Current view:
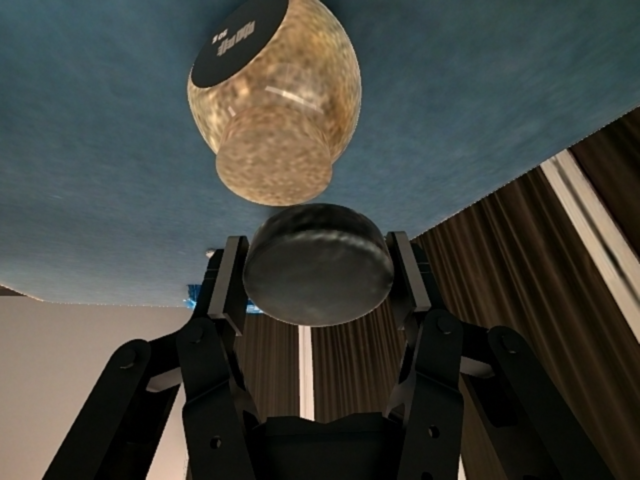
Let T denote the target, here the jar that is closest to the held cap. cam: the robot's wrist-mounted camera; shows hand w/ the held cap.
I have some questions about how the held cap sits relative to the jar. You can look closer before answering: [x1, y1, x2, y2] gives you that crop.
[170, 0, 510, 340]
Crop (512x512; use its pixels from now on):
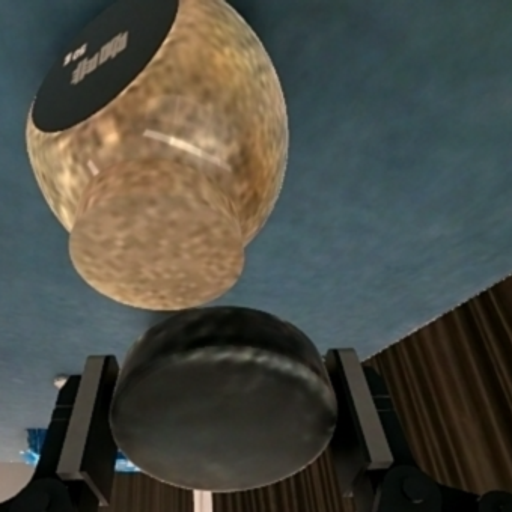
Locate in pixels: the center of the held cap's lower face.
(222, 392)
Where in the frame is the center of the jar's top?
(160, 263)
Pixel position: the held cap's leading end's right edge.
(323, 393)
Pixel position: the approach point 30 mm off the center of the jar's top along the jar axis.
(157, 346)
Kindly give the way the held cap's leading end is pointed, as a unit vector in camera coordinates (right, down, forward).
[-0.04, -0.65, 0.76]
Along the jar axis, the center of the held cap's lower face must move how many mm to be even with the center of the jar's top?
38 mm
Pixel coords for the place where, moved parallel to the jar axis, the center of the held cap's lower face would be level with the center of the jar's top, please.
(217, 292)
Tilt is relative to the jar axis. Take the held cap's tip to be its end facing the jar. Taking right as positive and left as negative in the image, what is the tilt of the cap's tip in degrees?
2.4°
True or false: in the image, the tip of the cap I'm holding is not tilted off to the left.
True
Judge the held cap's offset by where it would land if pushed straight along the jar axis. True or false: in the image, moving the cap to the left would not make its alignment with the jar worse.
True
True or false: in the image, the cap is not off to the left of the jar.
True
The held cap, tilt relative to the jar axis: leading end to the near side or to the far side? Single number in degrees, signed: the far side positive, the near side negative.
23.7
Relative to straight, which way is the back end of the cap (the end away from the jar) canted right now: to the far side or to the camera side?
Camera side
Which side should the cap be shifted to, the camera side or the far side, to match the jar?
The camera side, 16 mm.
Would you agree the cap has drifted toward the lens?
No
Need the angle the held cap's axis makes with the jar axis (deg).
23.8°
